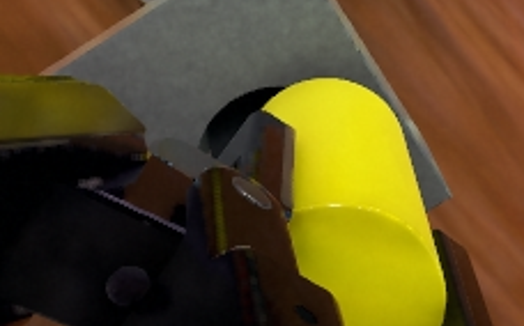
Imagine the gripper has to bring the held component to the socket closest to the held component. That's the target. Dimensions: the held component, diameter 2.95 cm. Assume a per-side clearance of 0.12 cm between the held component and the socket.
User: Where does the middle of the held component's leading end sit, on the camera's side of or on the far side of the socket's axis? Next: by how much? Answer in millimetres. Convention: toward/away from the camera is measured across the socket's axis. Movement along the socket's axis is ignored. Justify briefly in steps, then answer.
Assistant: Leading end at [325, 153], socket at [279, 168]
Gap along the axis ≈ 2.9 mm
Pushed straight in, it lands at [325, 149]
Its miss has a component of 17.3 px towards the camera
Scale that way ≈ 5.09 px/mm
Offset = 17.3 / 5.09 = 3.4 mm
=> 3.4 mm to the camera's side
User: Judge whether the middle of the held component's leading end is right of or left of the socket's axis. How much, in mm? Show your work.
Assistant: Leading end at [325, 153], socket at [279, 168]
Gap along the axis ≈ 2.9 mm
Pushed straight in, it lands at [325, 149]
Its miss has a component of 46.2 px right
Scale that way ≈ 5.29 px/mm
Offset = 46.2 / 5.29 = 8.7 mm
=> 8.7 mm right
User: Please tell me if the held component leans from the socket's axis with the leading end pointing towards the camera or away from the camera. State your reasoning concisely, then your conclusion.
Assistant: If it were straight, the held component would be seen about 16° from end-on
It's seen about 21° from end-on
Its tail end leans 21 - 16 = 5° away from the camera, so its leading end points towards the camera
=> Towards
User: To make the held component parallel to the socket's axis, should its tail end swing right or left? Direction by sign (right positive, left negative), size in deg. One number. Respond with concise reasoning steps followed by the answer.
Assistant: Leading end at [325, 153]
50 mm back along its center line: [334, 277]
If it were straight, that would be at [337, 248]
The difference has a component of 3.7 px left
At about 7.15 px/mm, that's 3.7 / 7.15 = 0.5 mm
Its tail end leans asin(0.5 / 50) = 1° that way, so its leading end points right
=> 1
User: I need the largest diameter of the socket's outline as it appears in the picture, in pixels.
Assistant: 168
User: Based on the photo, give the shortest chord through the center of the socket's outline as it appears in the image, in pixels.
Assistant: 160
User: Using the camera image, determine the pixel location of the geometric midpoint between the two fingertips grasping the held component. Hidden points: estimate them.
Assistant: [324, 229]
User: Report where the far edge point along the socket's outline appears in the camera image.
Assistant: [283, 247]
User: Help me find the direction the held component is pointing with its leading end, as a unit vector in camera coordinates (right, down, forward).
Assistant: [-0.02, -0.30, 0.95]
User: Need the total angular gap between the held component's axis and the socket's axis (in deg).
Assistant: 5
